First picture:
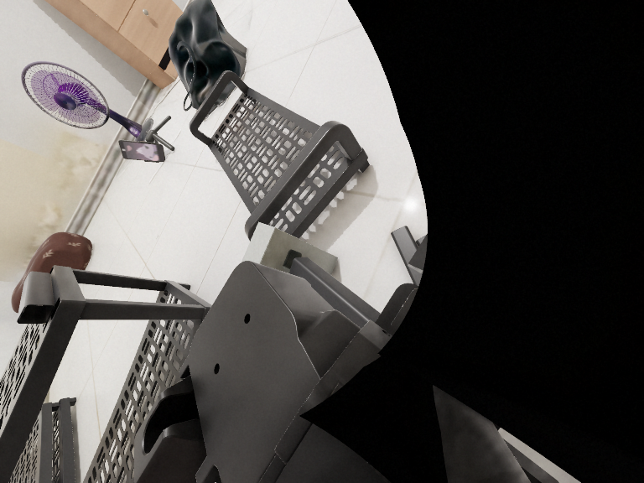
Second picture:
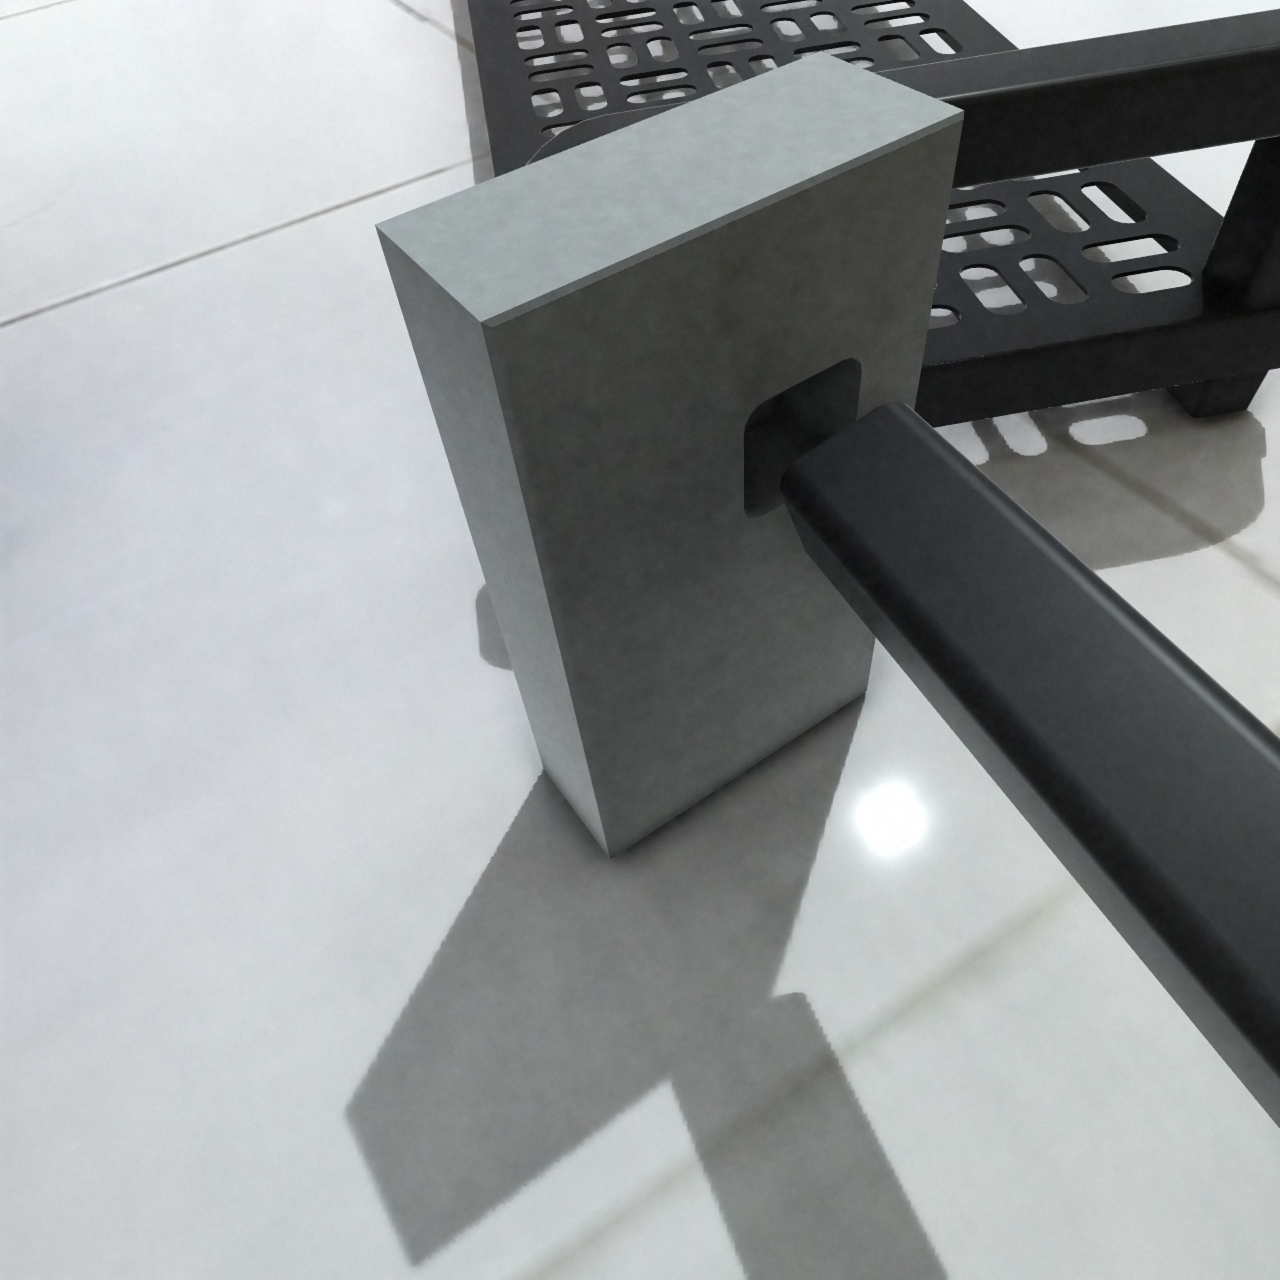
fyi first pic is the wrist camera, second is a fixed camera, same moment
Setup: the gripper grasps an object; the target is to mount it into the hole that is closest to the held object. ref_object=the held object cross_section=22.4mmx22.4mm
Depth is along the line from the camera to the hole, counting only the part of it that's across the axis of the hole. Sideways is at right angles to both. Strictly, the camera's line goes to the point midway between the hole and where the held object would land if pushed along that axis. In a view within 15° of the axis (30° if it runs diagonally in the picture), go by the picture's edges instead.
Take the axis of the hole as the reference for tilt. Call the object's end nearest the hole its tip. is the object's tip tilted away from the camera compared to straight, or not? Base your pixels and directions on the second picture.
yes

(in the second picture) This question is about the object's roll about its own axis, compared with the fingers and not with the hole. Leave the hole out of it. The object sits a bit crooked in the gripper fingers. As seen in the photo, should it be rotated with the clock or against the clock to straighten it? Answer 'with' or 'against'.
with

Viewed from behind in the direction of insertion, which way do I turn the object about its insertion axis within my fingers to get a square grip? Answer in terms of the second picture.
Clockwise

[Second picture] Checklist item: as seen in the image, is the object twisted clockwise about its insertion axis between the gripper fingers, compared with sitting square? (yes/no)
No

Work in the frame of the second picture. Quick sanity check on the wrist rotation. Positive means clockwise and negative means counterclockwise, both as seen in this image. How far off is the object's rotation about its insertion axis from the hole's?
-17.8°

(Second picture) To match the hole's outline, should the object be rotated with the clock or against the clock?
with

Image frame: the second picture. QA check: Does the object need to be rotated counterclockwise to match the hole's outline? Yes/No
No

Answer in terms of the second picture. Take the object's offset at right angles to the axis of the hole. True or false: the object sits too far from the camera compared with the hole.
False

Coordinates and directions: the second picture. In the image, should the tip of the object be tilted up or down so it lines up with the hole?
down
